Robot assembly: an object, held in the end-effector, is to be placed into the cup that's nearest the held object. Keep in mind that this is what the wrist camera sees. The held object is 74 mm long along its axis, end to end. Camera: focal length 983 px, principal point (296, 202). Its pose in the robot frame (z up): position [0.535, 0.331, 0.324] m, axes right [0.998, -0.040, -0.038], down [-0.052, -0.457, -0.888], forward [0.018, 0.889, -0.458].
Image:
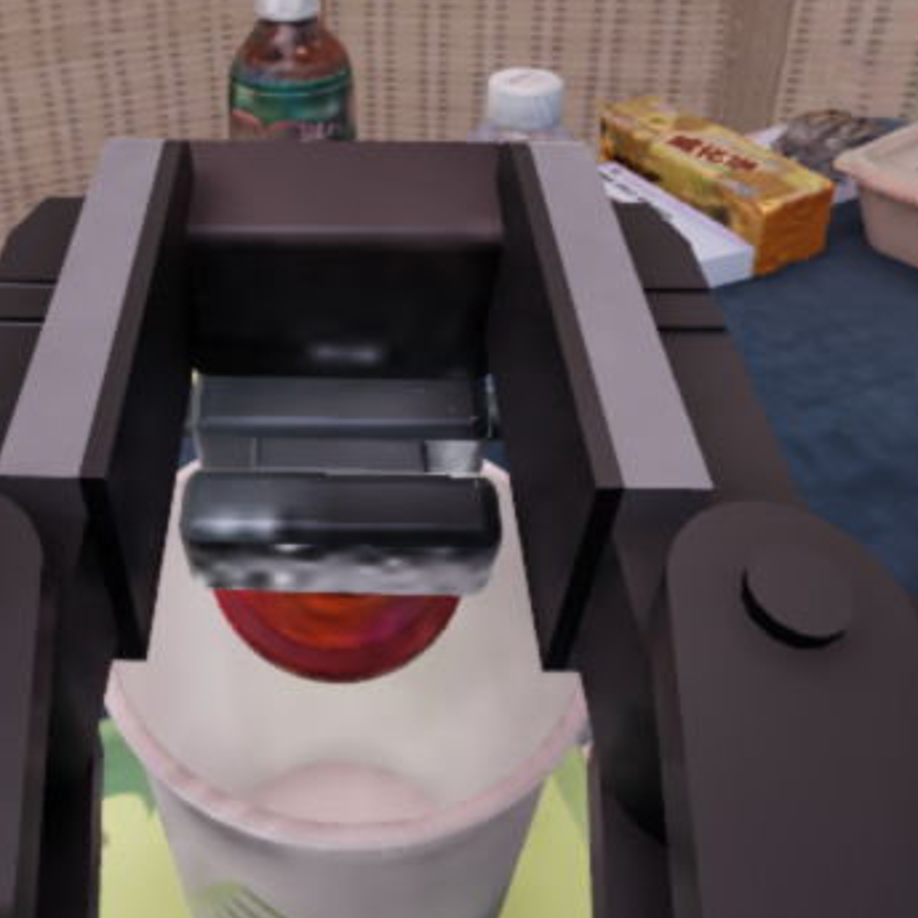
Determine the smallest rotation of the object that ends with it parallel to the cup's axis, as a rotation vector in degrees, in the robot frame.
[-21, 0, 0]
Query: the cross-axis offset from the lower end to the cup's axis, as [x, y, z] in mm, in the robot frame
[1.0, -0.3, 0.0]
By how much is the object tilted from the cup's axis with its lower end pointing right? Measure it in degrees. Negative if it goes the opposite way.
-1
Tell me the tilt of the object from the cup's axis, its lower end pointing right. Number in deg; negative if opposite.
-1
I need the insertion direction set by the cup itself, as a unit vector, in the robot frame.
[0.00, 0.00, -1.00]
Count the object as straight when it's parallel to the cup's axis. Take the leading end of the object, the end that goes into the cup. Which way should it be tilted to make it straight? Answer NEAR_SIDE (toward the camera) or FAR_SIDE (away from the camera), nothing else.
NEAR_SIDE
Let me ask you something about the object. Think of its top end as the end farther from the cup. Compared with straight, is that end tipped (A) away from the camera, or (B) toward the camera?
B
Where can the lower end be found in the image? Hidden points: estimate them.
(336, 551)
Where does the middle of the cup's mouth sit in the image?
(344, 587)
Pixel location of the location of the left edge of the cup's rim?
(113, 589)
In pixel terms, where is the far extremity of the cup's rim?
(340, 432)
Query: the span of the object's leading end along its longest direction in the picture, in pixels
255 px
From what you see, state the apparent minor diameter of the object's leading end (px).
247 px
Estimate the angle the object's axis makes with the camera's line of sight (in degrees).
23 degrees
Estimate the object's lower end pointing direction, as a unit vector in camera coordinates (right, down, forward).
[0.02, 0.67, 0.74]
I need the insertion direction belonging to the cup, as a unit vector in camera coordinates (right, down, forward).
[0.04, 0.89, 0.46]
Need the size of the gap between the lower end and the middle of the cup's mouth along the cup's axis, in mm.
7.0 mm
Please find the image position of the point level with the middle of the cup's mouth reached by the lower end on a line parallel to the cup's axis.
(337, 585)
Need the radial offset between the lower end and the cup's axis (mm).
1.1 mm
